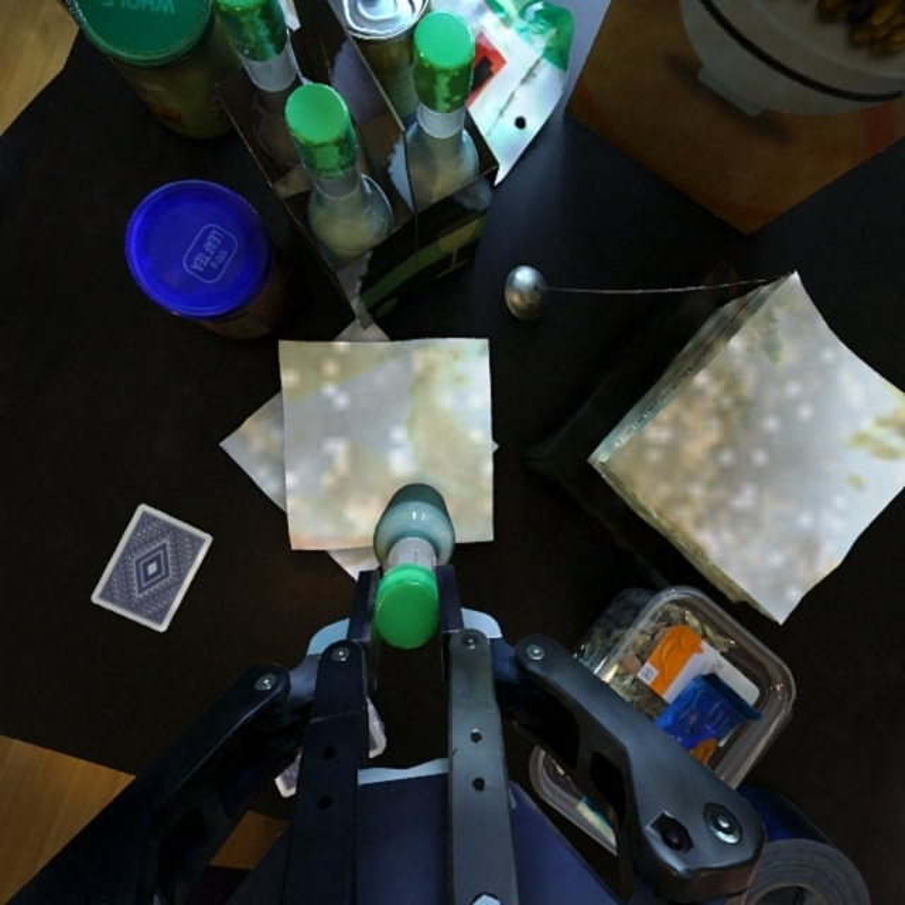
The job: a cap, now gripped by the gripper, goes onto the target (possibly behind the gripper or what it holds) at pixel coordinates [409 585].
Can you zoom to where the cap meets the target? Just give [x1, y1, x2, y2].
[330, 520, 480, 670]
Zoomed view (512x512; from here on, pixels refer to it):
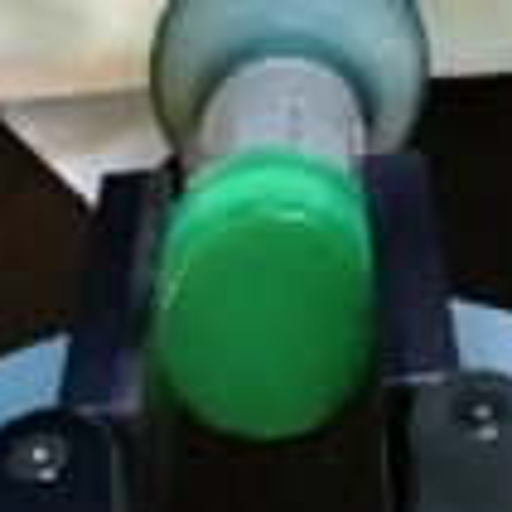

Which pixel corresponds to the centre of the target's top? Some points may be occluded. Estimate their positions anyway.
(273,223)

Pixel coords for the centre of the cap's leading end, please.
(273,250)

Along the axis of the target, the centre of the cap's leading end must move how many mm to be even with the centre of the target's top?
2.0 mm

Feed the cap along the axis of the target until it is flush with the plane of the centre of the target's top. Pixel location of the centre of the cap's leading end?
(273,243)

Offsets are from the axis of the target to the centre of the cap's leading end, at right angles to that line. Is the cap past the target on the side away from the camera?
Yes

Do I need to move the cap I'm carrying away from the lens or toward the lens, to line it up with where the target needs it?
I need to move it toward the lens.
